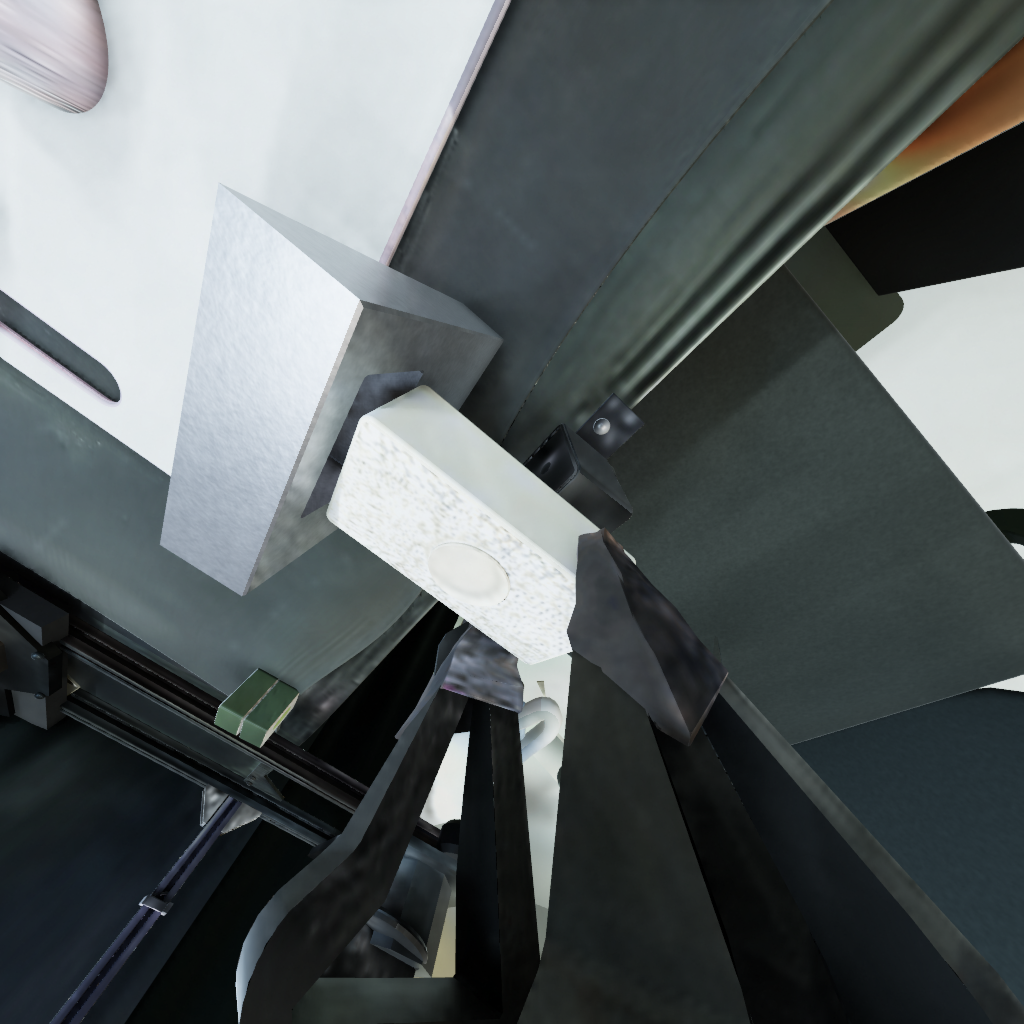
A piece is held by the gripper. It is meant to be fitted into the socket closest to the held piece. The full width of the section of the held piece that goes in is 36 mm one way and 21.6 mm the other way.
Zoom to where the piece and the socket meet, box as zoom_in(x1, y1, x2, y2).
zoom_in(170, 280, 580, 690)
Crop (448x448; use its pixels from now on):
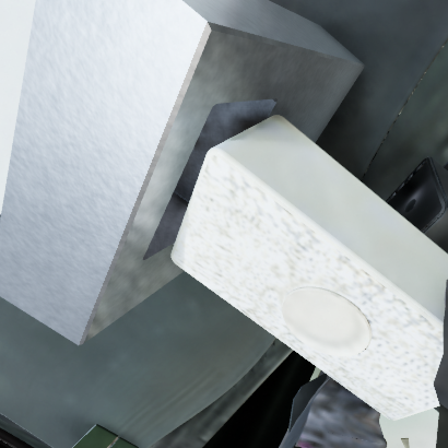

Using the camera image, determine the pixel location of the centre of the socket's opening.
[212, 177]

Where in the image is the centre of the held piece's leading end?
[219, 187]

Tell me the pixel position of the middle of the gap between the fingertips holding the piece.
[408, 323]

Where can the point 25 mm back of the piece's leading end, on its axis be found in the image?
[312, 257]

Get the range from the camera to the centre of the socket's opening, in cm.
8.6 cm

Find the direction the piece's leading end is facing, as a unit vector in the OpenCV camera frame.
[-0.77, -0.61, -0.17]

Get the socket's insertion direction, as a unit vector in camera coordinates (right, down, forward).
[-0.78, -0.61, -0.14]

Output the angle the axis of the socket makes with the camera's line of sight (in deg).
71.5

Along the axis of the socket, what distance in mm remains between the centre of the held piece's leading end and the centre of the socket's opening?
3.3 mm

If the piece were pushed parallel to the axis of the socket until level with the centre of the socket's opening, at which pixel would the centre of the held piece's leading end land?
[206, 177]

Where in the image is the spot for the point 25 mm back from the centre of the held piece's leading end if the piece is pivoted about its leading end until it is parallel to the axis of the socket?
[312, 257]

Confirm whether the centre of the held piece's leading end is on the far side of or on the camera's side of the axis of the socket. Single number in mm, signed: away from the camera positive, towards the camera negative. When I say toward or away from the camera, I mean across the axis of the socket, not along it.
-2.8

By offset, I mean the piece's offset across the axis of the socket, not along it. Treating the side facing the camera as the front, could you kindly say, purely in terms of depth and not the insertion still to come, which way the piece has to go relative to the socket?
Toward the back

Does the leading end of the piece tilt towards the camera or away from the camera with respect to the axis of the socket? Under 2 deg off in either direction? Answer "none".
none

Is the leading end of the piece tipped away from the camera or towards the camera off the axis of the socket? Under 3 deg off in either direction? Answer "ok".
ok

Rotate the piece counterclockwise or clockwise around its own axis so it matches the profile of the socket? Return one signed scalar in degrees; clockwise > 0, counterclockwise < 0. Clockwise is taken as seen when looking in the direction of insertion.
+12.7

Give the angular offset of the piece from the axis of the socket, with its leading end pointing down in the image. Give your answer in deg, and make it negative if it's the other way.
-0.2

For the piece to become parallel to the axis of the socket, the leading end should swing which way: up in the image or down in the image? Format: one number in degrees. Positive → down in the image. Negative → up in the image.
+0.2
